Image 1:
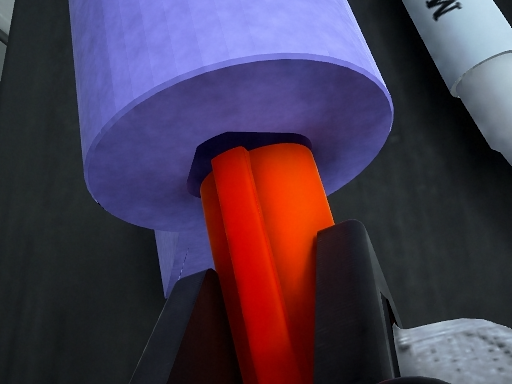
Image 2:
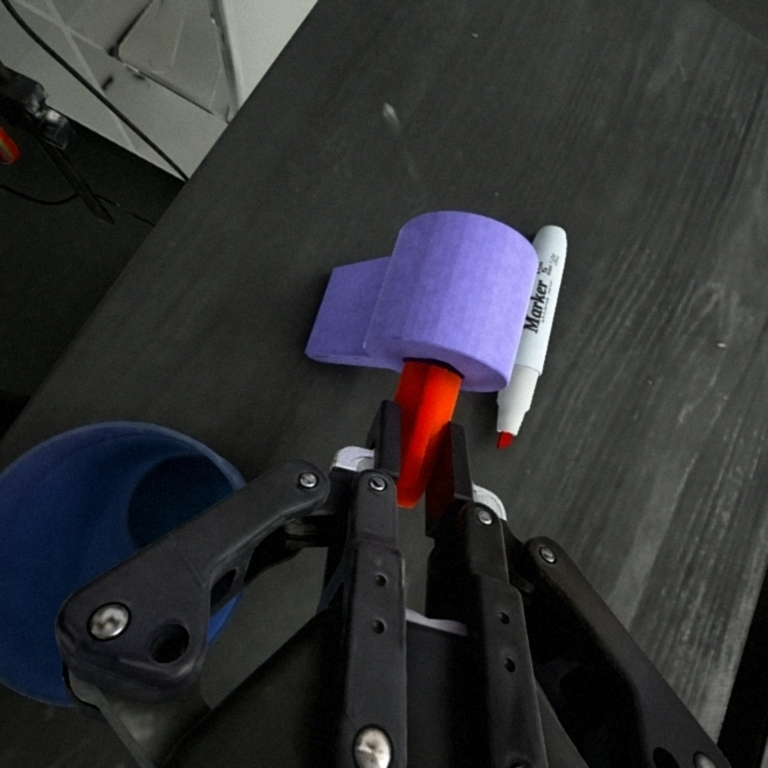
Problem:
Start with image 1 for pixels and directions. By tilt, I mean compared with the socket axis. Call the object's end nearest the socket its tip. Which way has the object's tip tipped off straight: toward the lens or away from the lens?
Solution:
Away from the lens, by 2°.

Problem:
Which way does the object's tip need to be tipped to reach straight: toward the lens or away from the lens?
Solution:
Toward the lens, by 2°.

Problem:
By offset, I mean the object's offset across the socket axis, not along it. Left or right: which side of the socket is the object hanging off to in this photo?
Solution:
right

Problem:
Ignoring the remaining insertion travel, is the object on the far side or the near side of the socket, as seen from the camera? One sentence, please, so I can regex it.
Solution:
It is on the far side.

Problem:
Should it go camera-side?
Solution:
Yes.
